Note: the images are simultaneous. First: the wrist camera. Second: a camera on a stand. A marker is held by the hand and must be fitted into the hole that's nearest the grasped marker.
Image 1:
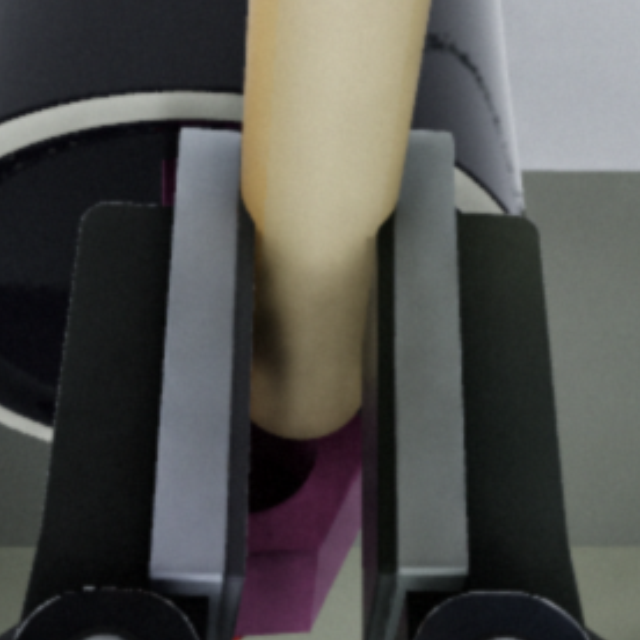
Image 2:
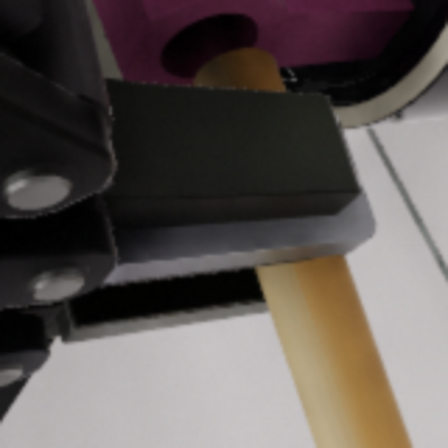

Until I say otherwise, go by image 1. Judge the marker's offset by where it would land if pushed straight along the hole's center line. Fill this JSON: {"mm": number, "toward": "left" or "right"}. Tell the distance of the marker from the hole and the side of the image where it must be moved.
{"mm": 5.5, "toward": "left"}
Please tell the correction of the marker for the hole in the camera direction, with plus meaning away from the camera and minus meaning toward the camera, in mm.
-6.8 mm
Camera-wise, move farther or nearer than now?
Nearer
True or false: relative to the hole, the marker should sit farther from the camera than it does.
False
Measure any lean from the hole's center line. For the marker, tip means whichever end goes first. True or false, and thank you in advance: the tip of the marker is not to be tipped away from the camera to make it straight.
True
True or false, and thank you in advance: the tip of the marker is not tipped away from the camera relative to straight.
False
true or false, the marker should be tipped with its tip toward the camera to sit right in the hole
true
